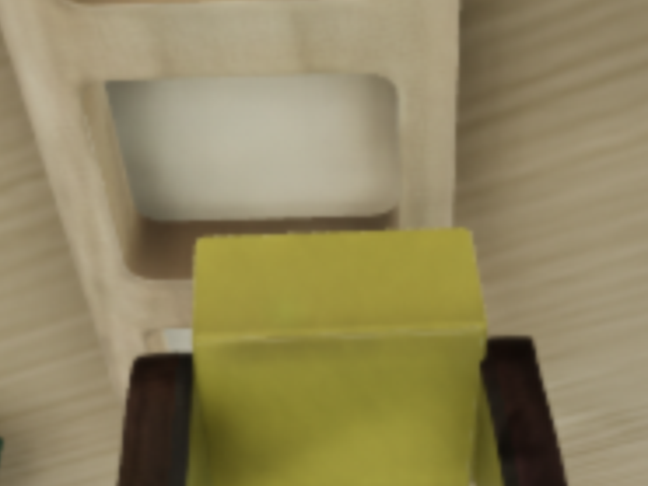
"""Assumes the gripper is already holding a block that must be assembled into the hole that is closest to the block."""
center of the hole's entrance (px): (252, 186)
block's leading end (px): (334, 321)
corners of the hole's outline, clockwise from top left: (75, 82), (399, 73), (401, 274), (128, 282)
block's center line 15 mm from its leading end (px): (340, 415)
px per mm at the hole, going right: 7.5
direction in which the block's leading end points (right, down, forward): [-0.08, -0.68, 0.73]
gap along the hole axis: 22.5 mm
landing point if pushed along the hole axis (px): (334, 186)

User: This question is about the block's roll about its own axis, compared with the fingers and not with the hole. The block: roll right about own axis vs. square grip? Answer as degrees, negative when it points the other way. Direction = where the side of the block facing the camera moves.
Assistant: 3

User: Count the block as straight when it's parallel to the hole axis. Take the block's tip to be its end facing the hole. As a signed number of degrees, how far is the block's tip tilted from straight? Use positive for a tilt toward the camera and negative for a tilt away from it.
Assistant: -7°

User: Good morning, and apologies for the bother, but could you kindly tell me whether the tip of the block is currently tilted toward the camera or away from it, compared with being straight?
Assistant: Away

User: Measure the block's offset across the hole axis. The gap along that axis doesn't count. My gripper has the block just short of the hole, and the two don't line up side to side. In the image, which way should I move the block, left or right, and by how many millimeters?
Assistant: Left, 10.9 mm

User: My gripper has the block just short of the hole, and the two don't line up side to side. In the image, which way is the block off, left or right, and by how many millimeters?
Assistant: Right, 10.9 mm

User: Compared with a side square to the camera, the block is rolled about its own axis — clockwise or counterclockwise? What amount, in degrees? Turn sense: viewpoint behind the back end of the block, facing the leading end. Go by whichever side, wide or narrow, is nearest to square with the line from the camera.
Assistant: clockwise, 2°

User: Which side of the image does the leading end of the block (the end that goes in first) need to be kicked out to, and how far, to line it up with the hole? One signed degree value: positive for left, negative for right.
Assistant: -3°

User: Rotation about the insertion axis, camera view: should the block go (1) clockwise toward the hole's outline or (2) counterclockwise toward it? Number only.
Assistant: 2

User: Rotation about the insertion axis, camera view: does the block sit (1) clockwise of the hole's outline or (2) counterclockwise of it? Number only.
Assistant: 1
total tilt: 7°
